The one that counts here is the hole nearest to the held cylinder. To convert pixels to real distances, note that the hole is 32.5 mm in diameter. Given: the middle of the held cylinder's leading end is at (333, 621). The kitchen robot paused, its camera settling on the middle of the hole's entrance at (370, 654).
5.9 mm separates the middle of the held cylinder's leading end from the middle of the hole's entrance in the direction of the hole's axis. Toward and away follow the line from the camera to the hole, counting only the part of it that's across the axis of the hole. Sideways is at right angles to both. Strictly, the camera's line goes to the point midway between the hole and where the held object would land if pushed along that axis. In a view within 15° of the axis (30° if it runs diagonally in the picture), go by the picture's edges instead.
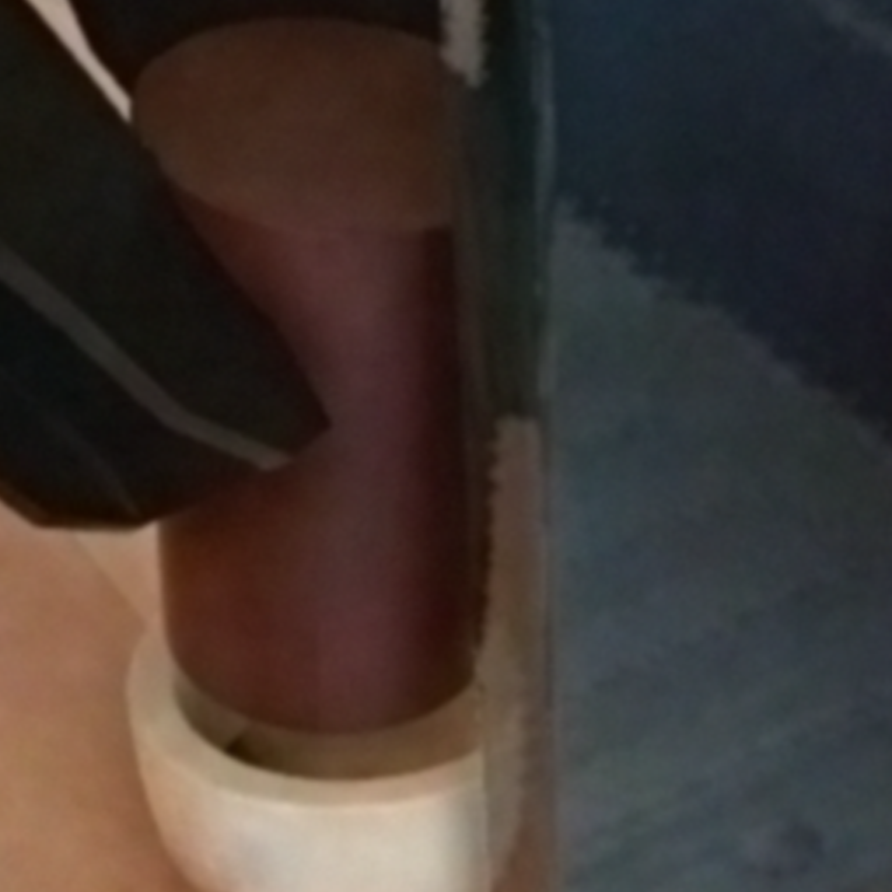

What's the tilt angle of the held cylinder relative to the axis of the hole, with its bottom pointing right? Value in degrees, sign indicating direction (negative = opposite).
-7
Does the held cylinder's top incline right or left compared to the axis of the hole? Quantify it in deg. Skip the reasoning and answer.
7° right
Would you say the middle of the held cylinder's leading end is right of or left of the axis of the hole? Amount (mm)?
2.6 mm left
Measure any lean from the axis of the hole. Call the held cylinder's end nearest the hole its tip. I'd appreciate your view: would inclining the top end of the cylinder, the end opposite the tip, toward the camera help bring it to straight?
No
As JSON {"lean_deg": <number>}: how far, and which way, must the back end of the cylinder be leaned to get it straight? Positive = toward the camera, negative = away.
{"lean_deg": -8}
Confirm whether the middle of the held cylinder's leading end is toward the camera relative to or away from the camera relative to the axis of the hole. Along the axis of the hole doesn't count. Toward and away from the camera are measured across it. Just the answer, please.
toward
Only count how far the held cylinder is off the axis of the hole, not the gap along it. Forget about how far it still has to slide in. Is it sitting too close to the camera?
Yes
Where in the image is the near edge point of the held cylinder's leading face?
(348, 736)
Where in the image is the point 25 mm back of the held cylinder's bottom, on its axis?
(335, 399)
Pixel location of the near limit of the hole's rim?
(390, 775)
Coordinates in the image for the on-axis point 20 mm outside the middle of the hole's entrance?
(341, 470)
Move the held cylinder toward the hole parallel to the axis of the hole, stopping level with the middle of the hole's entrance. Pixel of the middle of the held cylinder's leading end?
(342, 673)
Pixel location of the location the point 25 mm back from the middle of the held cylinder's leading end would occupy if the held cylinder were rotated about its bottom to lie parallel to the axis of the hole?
(291, 375)
